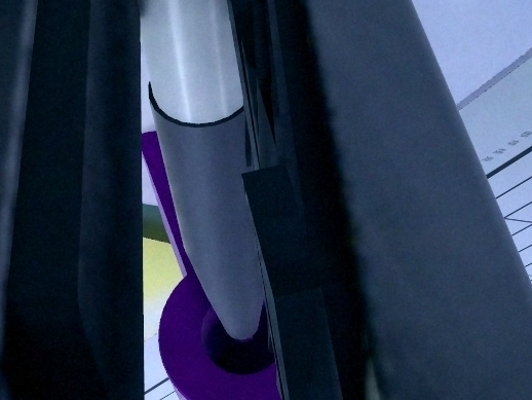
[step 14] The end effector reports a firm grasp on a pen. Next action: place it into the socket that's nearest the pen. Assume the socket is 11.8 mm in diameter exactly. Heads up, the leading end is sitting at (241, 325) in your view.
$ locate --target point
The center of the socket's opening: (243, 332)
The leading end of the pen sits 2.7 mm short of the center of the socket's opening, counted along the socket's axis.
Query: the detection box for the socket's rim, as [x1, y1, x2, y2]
[200, 291, 286, 374]
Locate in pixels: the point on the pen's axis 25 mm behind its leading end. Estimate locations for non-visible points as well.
(225, 223)
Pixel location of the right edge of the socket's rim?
(286, 325)
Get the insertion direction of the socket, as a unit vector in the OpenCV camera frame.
[0.12, 0.40, 0.91]
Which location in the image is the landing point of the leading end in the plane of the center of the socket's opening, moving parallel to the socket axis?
(242, 331)
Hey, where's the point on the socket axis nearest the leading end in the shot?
(242, 327)
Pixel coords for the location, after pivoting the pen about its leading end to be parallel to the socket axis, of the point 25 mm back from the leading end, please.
(230, 260)
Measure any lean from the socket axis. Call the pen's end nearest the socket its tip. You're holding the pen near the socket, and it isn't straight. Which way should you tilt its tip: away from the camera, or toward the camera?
away
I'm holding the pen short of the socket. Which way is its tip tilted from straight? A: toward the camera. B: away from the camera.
A
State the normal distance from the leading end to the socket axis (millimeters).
0.2
